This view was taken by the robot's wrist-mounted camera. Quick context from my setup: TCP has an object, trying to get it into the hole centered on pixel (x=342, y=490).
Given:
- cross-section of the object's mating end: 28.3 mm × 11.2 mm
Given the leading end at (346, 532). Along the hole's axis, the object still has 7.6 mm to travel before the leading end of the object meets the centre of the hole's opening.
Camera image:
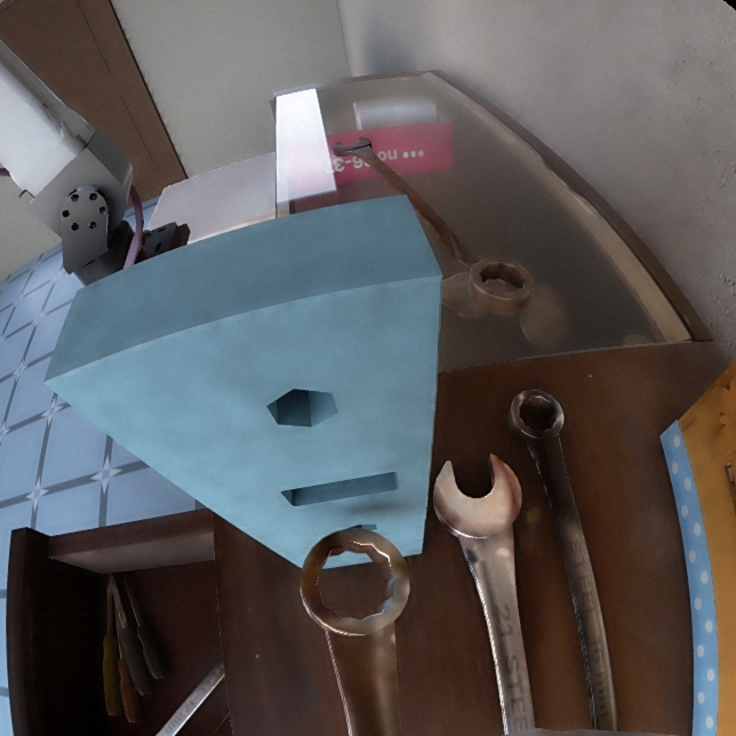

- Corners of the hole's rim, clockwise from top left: (279, 491), (398, 470), (399, 488), (293, 506)
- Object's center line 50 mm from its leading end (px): (371, 707)
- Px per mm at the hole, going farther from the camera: 1.4
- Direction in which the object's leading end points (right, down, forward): [-0.14, -0.91, 0.40]
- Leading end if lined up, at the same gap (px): (345, 517)

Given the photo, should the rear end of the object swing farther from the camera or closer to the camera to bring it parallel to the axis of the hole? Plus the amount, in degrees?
0 degrees

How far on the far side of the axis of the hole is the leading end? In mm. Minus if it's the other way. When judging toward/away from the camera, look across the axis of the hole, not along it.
15

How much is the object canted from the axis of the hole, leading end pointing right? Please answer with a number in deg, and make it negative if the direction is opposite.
0

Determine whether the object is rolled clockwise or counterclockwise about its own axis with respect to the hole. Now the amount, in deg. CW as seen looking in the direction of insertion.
Clockwise, 15 degrees

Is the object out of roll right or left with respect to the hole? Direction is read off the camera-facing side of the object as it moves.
Right
